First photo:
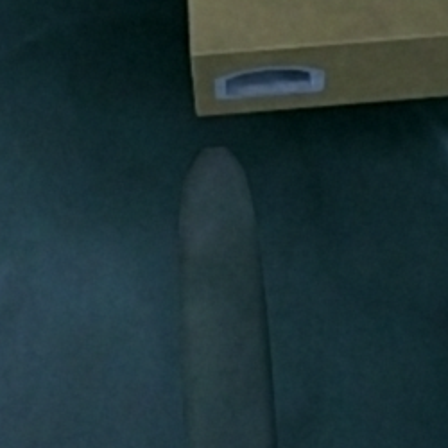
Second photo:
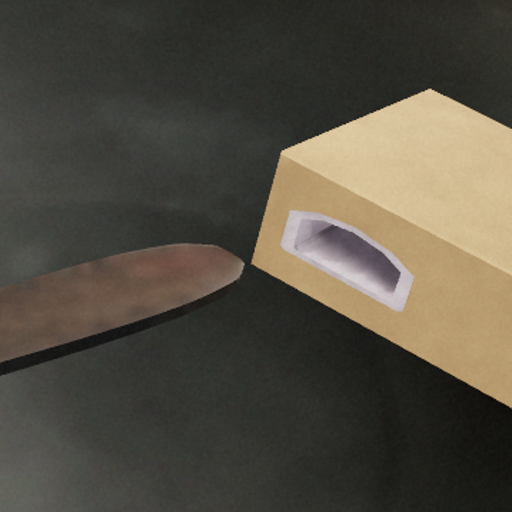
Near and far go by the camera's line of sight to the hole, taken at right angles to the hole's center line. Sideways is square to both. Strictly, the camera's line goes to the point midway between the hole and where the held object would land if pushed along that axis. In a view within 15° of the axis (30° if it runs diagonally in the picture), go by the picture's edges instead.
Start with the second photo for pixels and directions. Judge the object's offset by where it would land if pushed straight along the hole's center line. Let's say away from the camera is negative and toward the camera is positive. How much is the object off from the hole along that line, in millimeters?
-7.9 mm

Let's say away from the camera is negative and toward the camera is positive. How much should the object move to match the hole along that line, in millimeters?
+7.9 mm

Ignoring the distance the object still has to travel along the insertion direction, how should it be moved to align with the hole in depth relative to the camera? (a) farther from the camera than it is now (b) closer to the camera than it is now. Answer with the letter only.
b

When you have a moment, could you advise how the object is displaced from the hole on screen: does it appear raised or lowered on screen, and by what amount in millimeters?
Raised, 6.8 mm

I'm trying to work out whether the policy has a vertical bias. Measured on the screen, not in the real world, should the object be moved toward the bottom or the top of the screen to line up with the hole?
Bottom

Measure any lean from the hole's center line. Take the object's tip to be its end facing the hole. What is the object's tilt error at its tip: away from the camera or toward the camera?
The tip is off by 8° away from the camera.

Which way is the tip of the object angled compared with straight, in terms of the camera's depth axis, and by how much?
Away from the camera, 8°

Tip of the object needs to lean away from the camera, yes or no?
No

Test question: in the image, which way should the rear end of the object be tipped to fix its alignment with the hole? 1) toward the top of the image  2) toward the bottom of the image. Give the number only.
2

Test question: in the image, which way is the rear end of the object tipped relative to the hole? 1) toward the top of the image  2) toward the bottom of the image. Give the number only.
1

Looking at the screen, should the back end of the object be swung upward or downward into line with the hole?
downward
